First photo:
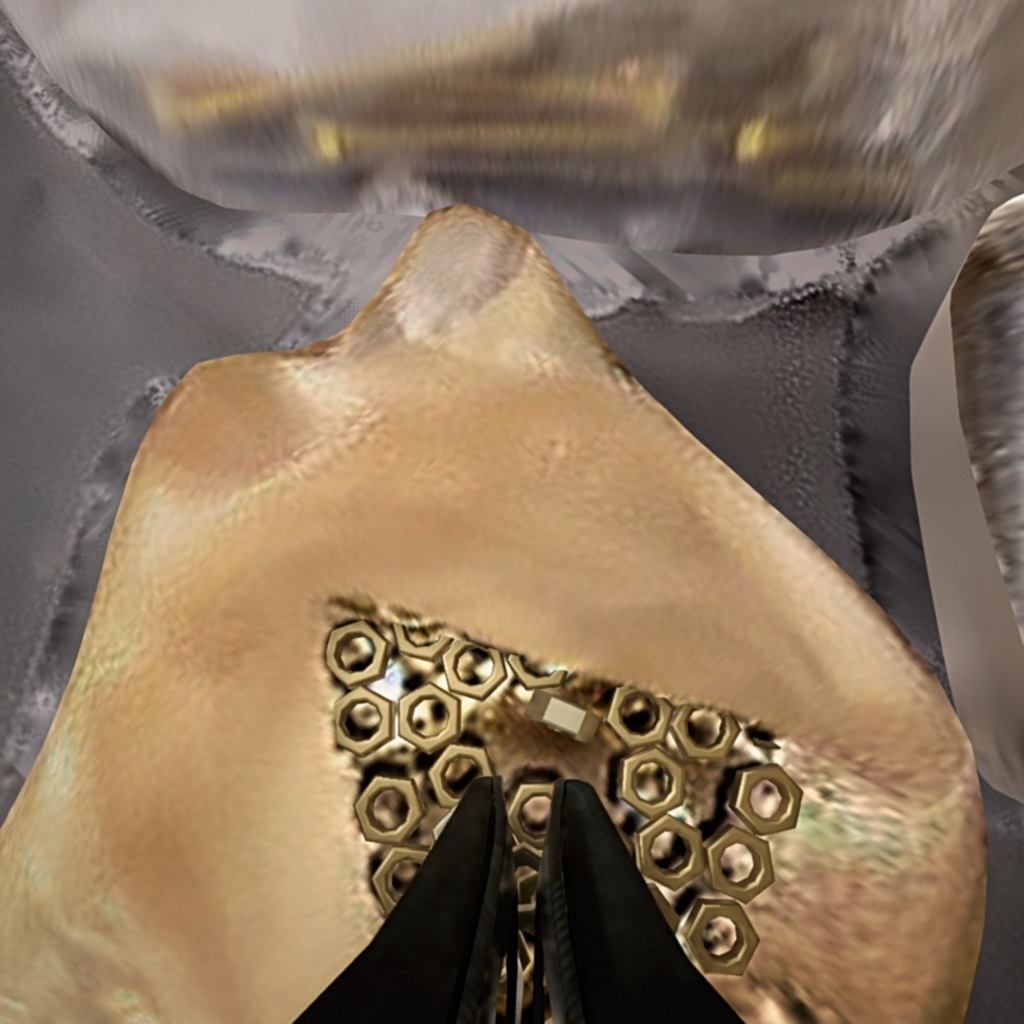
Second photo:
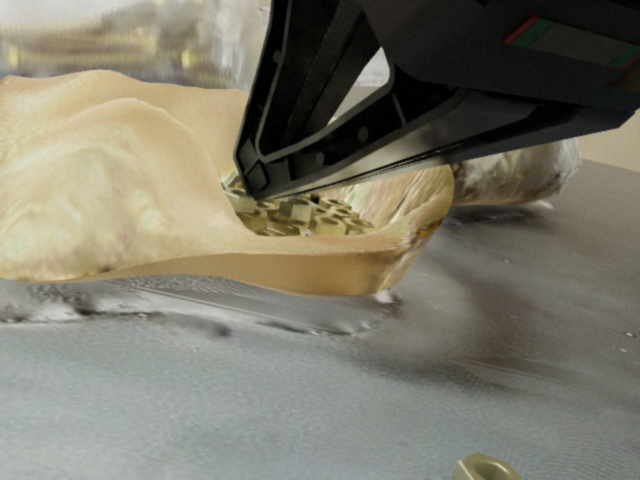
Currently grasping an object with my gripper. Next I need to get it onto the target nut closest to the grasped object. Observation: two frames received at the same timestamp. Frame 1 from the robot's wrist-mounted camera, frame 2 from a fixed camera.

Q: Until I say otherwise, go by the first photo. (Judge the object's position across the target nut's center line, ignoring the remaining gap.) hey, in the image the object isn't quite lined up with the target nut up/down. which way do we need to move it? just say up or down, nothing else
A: down

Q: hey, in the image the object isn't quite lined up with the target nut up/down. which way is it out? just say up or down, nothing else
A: up

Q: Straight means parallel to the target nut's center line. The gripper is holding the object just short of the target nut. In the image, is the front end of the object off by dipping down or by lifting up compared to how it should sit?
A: up

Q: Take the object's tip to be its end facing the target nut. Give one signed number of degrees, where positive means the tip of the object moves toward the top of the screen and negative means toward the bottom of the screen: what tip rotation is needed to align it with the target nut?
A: -3

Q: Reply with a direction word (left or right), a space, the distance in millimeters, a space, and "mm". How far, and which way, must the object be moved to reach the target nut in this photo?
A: left 3.5 mm

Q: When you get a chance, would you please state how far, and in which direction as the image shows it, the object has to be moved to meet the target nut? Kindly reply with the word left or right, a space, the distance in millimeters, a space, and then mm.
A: left 3.5 mm

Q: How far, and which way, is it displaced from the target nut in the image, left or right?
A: 3.5 mm right
